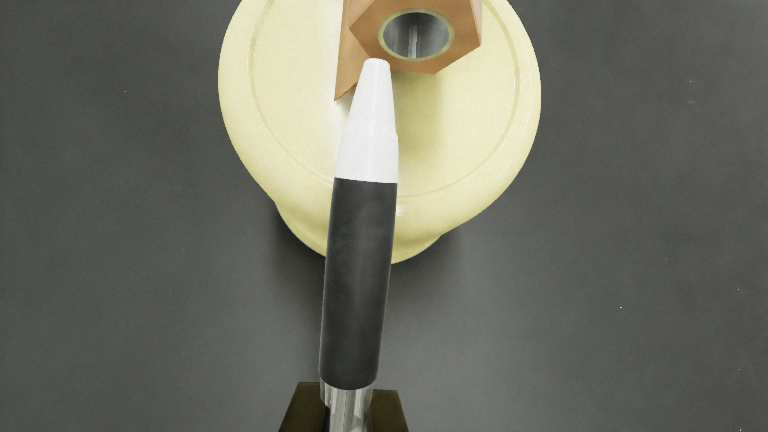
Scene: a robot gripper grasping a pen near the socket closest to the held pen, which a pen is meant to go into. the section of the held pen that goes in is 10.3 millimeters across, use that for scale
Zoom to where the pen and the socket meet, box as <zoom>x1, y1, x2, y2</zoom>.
<zoom>170, 0, 500, 330</zoom>
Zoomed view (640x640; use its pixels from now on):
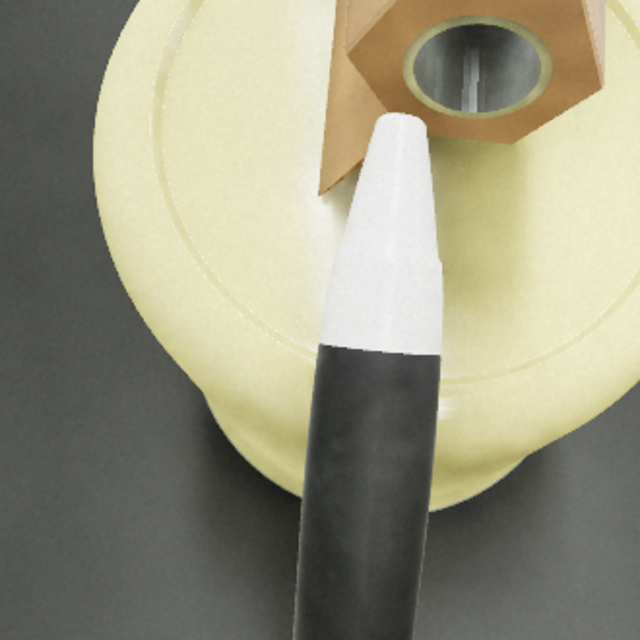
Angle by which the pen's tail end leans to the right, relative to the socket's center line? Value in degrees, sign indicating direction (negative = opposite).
-2
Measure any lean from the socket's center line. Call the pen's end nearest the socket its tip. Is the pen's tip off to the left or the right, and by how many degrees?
The right, 2°
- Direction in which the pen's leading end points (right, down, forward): [0.10, -0.99, -0.14]
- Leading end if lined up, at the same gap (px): [472, 144]
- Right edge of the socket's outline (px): [540, 76]
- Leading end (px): [401, 120]
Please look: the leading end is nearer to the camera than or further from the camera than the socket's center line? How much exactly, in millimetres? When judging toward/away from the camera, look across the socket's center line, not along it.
Nearer, 3 mm
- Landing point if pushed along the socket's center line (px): [407, 45]
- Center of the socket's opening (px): [476, 72]
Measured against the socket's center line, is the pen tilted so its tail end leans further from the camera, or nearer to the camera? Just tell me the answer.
Further
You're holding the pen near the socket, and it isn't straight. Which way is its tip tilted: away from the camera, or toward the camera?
toward
